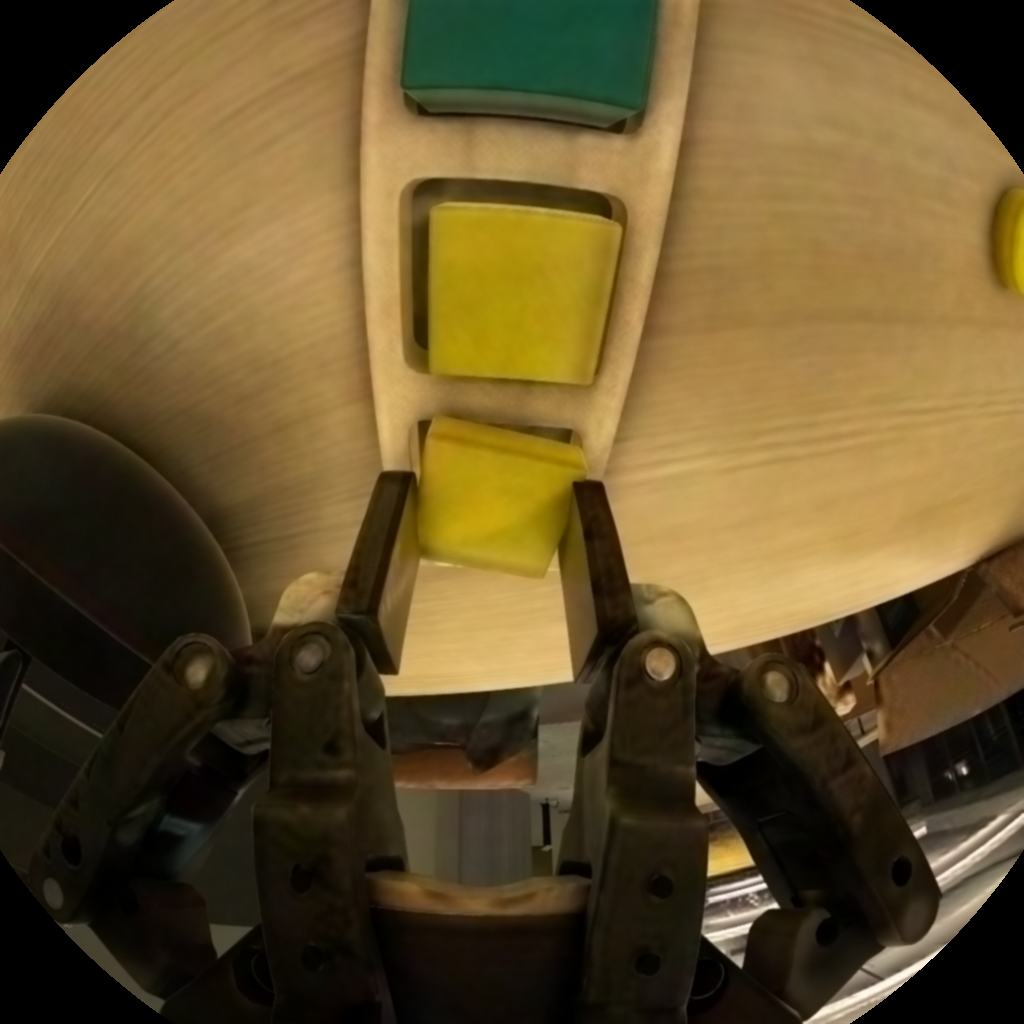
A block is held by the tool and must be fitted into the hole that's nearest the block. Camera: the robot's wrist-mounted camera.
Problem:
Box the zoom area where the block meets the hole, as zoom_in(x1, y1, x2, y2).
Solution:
zoom_in(380, 300, 700, 620)
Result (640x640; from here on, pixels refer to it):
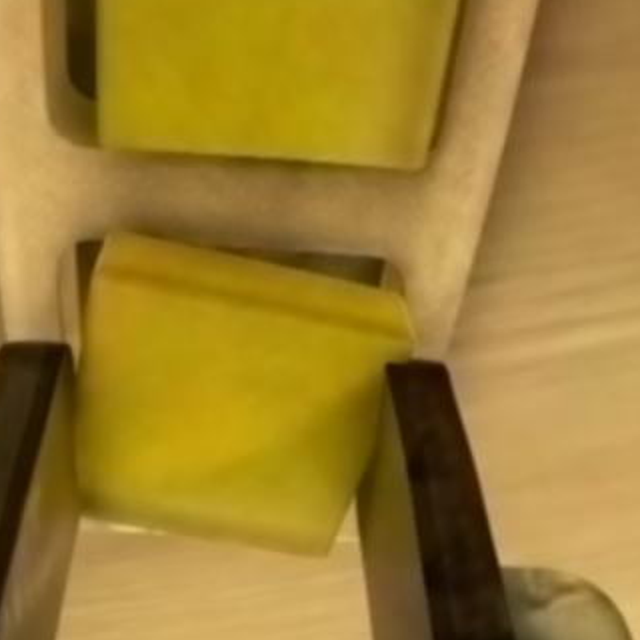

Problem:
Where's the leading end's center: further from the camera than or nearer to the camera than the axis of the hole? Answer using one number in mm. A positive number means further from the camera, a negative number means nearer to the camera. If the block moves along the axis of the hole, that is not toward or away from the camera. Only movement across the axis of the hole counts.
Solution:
-4.8

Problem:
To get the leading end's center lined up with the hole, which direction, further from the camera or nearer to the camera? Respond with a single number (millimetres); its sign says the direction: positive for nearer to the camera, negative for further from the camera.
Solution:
-4.8

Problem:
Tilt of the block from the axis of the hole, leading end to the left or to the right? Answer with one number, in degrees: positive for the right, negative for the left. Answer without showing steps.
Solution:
1

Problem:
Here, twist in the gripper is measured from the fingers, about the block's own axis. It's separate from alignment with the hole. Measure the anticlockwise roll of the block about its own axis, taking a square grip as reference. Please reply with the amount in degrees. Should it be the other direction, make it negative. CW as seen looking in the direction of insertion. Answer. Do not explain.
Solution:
-11

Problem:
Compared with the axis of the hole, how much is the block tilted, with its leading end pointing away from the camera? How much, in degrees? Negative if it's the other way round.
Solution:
7

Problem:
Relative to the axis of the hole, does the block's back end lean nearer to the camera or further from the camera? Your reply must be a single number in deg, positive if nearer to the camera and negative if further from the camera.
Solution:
7

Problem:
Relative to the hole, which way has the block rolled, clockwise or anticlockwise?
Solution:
Clockwise
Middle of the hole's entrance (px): x=223, y=381
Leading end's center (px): x=226, y=379
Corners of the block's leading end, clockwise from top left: x=108, y=225, x=404, y=291, x=321, y=503, x=72, y=456
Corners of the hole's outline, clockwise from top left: x=53, y=239, x=411, y=260, x=356, y=493, x=76, y=479
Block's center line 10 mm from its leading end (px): x=223, y=431
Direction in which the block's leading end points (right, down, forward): [-0.01, -0.60, 0.80]
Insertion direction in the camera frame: [-0.01, -0.70, 0.72]
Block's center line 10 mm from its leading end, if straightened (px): x=224, y=440
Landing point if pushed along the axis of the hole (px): x=227, y=351
